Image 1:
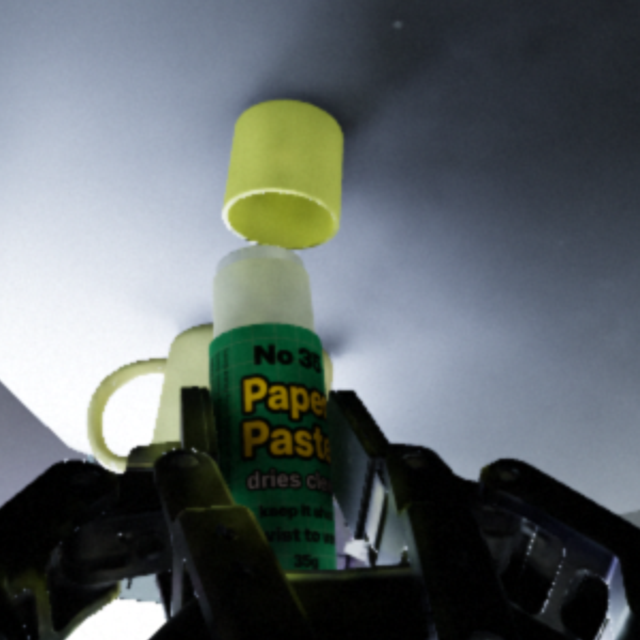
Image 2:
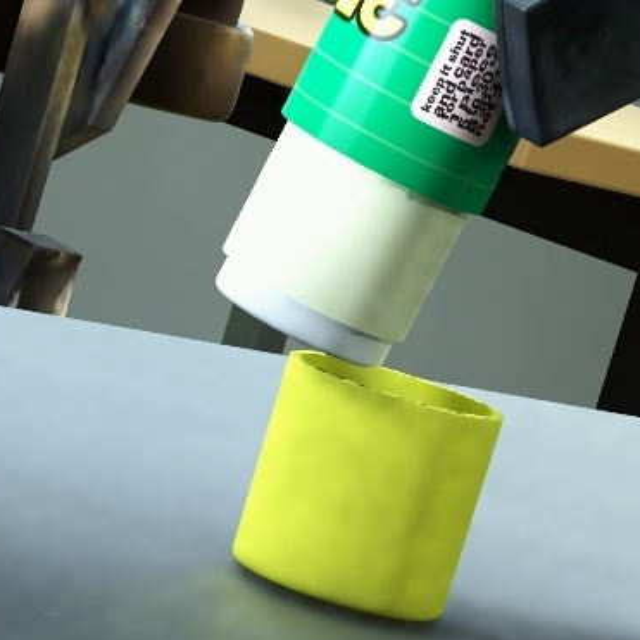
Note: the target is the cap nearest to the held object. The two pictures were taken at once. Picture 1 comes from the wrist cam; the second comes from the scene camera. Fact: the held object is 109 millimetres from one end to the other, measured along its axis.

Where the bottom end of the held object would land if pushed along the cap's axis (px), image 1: [261, 253]
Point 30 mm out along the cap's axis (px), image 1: [269, 329]
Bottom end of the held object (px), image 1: [259, 267]
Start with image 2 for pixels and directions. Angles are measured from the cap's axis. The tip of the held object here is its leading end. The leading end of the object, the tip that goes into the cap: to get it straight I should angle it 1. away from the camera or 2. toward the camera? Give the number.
2
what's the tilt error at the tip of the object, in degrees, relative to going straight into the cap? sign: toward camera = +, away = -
-2°
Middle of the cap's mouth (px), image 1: [280, 221]
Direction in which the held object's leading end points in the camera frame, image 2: [-0.46, 0.88, 0.14]
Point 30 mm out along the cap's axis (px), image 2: [462, 173]
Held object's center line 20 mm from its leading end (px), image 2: [365, 193]
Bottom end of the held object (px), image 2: [296, 326]
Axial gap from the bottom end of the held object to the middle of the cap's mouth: 5 mm
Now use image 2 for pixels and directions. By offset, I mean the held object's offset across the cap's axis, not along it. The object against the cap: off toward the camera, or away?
toward the camera
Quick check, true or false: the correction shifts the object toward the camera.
False
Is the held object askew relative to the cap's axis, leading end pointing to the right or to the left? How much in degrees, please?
10 deg left
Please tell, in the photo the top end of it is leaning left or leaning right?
right
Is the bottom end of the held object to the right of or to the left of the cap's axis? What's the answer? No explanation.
Left
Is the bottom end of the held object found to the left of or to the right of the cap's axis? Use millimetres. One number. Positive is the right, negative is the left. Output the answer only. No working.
-15
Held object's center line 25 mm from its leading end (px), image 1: [265, 349]
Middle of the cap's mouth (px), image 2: [397, 384]
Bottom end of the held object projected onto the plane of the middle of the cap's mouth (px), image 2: [286, 360]
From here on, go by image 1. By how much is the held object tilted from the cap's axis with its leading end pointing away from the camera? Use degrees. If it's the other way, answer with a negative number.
5
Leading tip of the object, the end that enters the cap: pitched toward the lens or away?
Away
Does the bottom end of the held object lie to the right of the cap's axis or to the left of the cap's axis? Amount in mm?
4 mm left
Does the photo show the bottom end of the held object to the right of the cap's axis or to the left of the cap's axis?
Left
